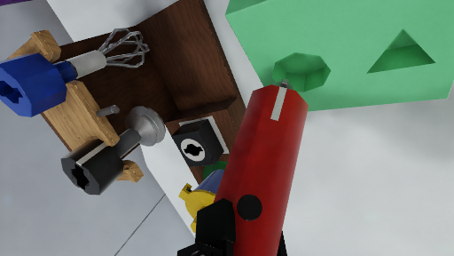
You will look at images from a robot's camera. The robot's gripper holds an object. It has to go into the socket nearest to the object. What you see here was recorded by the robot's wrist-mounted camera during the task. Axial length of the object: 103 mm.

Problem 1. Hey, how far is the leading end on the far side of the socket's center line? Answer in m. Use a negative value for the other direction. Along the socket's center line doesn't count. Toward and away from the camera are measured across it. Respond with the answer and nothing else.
-0.0032

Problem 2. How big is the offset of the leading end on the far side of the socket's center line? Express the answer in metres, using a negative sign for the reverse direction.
-0.0032

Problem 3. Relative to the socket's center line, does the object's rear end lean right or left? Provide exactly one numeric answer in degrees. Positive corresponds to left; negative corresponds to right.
7
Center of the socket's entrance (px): (299, 74)
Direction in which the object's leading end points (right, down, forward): [0.32, -0.84, 0.43]
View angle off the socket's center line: 47°
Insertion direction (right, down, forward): [0.21, -0.86, 0.47]
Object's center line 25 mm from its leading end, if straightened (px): (279, 117)
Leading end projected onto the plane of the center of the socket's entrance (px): (285, 70)
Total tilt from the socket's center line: 7°
